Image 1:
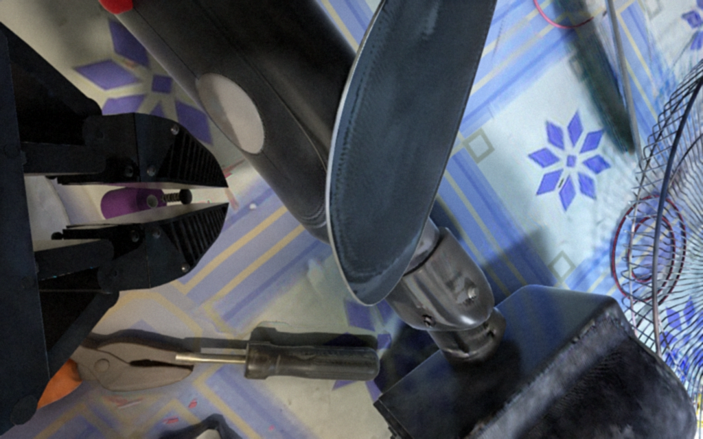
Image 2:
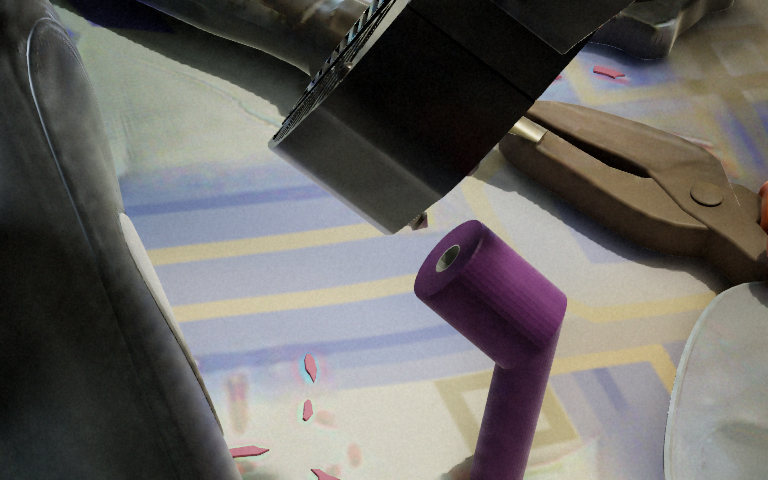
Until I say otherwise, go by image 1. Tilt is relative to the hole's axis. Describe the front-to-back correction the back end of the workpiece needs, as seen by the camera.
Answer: Leaning toward the camera

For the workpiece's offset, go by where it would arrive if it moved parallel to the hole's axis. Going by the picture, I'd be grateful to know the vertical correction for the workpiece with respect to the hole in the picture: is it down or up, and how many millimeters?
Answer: Down, 0.6 mm

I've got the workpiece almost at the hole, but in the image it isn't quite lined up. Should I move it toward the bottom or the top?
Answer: bottom

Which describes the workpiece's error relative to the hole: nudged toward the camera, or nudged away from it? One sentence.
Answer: It's nudged toward the camera.

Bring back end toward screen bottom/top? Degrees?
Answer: Toward screen top, 4°
